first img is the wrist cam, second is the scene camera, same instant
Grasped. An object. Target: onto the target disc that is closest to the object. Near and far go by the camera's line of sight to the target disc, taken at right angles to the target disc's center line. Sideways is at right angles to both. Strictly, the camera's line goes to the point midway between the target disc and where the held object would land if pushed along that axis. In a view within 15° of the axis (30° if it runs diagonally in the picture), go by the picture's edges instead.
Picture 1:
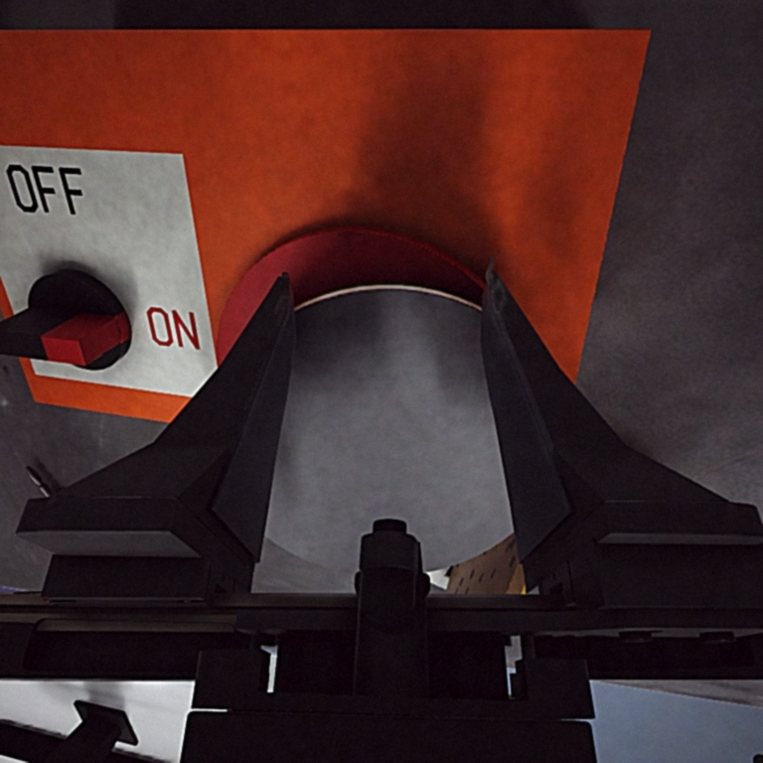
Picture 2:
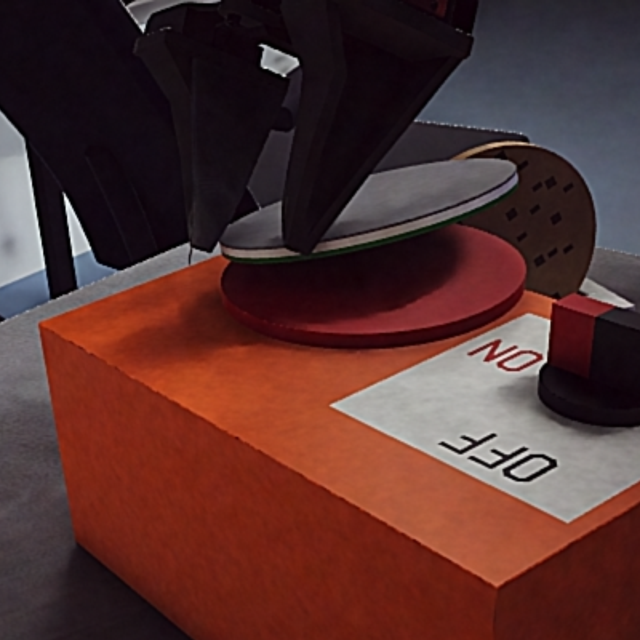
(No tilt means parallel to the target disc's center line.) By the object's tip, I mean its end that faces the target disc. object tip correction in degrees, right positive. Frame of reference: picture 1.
12
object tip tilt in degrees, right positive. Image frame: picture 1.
-12
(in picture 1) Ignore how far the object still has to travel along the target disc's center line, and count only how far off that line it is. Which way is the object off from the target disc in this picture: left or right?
right
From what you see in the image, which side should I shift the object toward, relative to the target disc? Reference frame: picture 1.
The left
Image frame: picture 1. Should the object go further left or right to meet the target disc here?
left
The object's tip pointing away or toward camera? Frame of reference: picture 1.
away
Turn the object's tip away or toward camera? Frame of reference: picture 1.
toward
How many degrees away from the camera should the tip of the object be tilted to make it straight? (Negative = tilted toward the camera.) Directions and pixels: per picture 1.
-6°
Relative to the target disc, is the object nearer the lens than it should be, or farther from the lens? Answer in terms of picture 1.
Farther
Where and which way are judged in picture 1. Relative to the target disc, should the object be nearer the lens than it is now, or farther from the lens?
Nearer
